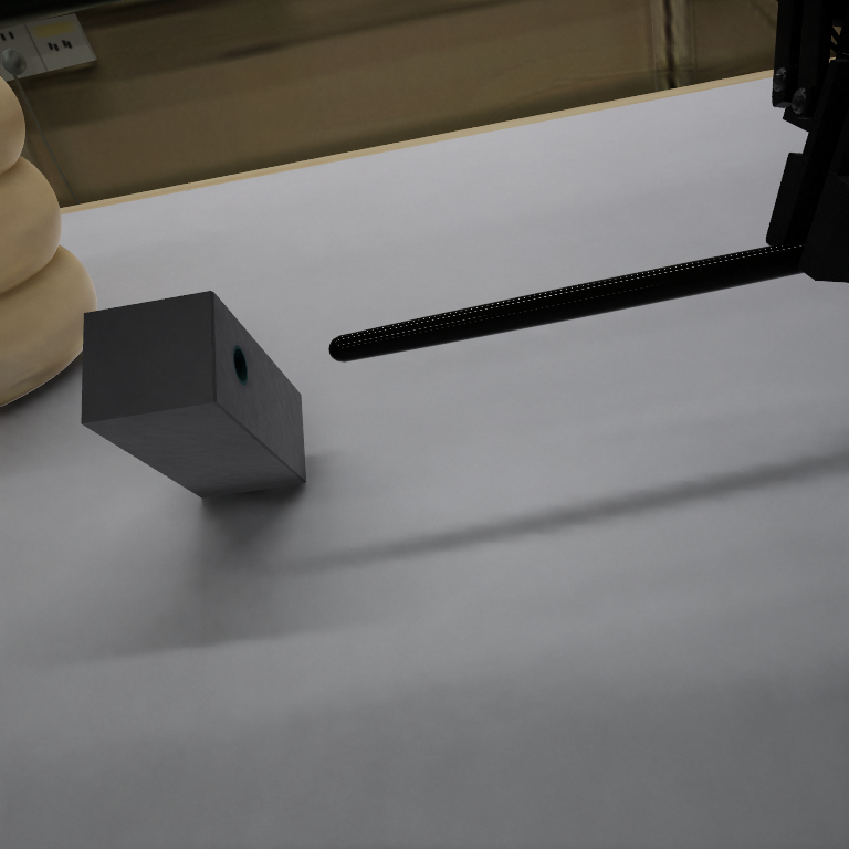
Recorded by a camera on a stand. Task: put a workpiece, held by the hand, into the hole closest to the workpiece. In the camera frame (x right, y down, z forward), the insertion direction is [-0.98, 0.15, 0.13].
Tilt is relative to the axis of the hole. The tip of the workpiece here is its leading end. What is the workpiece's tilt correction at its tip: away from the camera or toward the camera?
The tip needs 7° away from the camera.

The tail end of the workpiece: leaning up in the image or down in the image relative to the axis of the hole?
Up

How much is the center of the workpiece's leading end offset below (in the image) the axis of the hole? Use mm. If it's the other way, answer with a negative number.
0.2

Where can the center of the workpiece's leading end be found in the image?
x=329, y=351

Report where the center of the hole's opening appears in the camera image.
x=240, y=365

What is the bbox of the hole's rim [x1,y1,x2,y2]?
[234, 348, 246, 382]

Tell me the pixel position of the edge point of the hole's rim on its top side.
x=237, y=348

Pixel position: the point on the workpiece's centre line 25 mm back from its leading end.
x=449, y=327

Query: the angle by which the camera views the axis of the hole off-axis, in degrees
72°

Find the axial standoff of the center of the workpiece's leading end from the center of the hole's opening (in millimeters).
18.8 mm

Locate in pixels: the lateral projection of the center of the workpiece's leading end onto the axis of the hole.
x=328, y=350

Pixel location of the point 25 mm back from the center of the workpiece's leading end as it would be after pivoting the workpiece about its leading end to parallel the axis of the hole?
x=449, y=331

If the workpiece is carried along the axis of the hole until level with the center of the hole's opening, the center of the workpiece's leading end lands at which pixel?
x=241, y=366

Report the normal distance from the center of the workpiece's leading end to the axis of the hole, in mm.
0.4 mm
